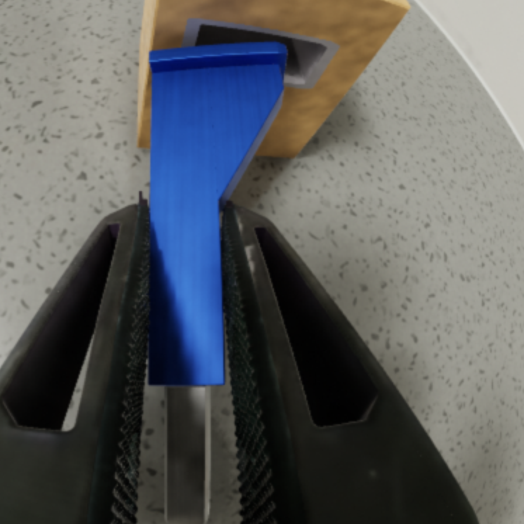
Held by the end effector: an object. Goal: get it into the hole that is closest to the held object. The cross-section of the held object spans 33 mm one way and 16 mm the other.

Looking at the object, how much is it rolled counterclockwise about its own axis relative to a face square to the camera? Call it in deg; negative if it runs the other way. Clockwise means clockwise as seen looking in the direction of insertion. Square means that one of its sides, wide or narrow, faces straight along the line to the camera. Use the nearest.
-1.6
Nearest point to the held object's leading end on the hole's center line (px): (259, 63)
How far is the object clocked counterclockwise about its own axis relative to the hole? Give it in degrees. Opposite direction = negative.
+16.2
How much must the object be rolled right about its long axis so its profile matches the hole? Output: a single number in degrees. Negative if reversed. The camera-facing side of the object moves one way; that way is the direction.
+16.2
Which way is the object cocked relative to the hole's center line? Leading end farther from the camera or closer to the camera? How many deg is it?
0.8 deg closer
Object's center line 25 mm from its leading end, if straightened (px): (229, 148)
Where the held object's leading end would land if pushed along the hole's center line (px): (218, 59)
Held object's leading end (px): (218, 65)
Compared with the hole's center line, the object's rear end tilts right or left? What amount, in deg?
1.1 deg left
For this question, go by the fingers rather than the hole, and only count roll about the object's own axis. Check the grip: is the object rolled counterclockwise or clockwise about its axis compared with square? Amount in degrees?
6.6 deg counterclockwise
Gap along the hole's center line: 2 mm
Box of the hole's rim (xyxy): [188, 24, 328, 85]
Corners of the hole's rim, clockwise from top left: (200, 24), (328, 45), (303, 85), (188, 70)
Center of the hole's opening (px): (258, 56)
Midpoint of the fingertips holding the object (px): (185, 230)
